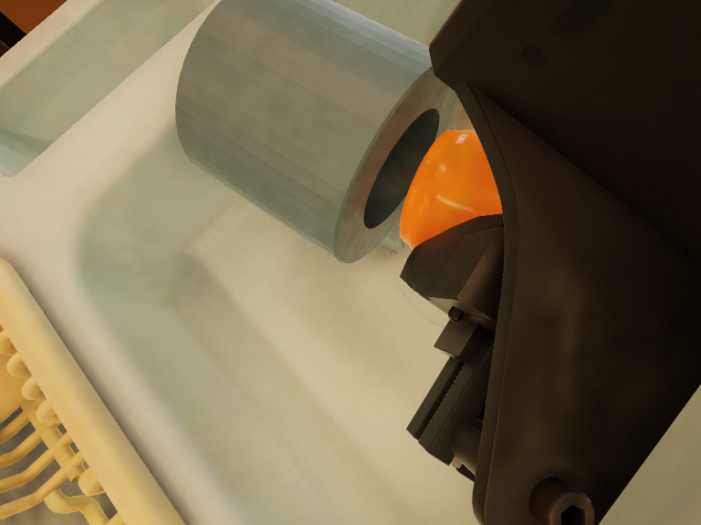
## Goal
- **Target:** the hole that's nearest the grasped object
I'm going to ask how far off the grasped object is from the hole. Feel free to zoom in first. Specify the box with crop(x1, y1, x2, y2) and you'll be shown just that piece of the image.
crop(250, 50, 500, 300)
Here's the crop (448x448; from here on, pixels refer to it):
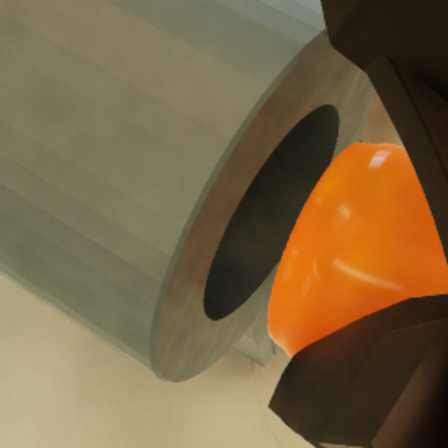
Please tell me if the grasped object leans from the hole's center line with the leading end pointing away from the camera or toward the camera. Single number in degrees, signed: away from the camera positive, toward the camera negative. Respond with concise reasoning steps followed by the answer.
If it were straight, the grasped object would be seen about 77° from end-on
It's seen about 75° from end-on
Its tail end leans 77 - 75 = 2° toward the camera, so its leading end points away from the camera
=> 2
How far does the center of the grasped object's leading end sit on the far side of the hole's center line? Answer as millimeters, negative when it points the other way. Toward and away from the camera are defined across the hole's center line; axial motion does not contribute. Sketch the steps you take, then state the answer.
Leading end at (311, 242), hole at (273, 217)
Gap along the axis ≈ 7.3 mm
Pushed straight in, it lands at (268, 217)
Its miss has a component of 3.6 px toward the camera
Scale that way ≈ 1.91 px/mm
Offset = 3.6 / 1.91 = 1.9 mm
=> -1.9
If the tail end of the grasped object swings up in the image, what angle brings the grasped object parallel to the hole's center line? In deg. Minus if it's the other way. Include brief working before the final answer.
Leading end at (311, 242)
10 mm back along its center line: (376, 269)
If it were straight, that would be at (372, 277)
The difference has a component of 9.0 px up in the image
At about 7.39 px/mm, that's 9.0 / 7.39 = 1.2 mm
Its tail end leans asin(1.2 / 10) = 7° that way, so its leading end points down in the image
=> -7
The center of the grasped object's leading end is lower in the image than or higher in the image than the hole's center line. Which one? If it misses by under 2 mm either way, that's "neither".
neither
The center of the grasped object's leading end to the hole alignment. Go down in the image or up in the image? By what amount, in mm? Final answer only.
up, 0.4 mm
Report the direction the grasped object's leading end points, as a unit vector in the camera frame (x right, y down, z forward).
[-0.84, -0.42, 0.33]
